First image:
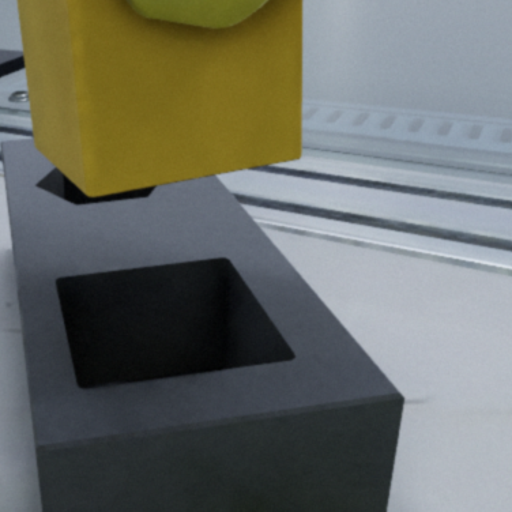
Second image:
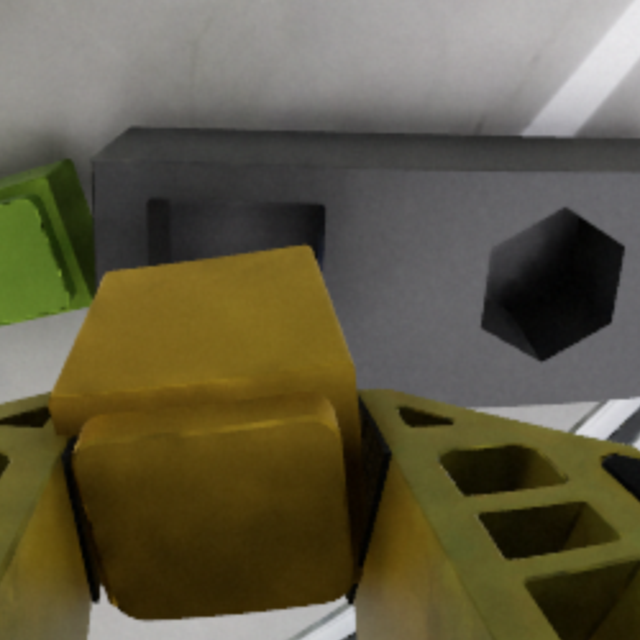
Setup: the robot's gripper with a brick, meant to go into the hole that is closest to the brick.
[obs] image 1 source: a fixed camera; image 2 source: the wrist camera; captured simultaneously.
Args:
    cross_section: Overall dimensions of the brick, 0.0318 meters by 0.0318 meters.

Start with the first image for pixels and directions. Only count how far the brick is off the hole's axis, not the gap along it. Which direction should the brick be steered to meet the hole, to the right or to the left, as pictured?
It should be steered to the right.
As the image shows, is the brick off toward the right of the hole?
No
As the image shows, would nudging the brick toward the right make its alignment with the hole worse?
No
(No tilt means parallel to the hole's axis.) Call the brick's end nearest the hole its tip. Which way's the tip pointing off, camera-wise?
Toward the camera.
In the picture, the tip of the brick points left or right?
right
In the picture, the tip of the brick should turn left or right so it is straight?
left
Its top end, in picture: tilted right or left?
left
